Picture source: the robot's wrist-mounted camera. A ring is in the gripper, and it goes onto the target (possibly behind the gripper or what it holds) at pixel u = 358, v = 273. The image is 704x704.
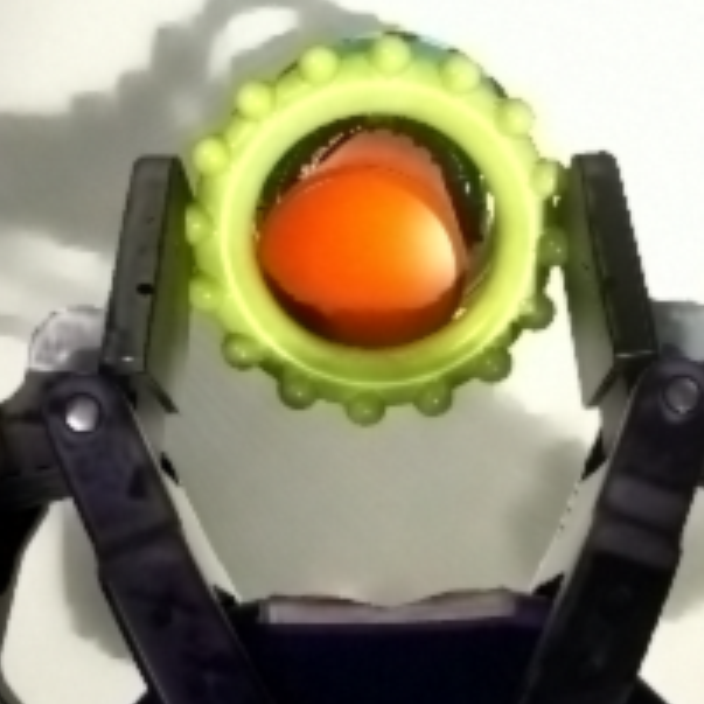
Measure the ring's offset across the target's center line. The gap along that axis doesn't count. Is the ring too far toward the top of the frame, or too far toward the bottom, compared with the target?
Too far toward the top
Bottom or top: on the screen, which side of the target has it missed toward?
top
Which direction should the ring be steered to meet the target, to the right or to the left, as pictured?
It should be steered to the left.
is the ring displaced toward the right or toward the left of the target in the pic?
toward the right
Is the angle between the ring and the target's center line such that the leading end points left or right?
Left
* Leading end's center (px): x=374, y=227
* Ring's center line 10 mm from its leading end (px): x=376, y=238
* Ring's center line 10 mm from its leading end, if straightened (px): x=371, y=239
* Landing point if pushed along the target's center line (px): x=375, y=224
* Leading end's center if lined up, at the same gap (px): x=357, y=278
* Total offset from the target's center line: 10.0 mm
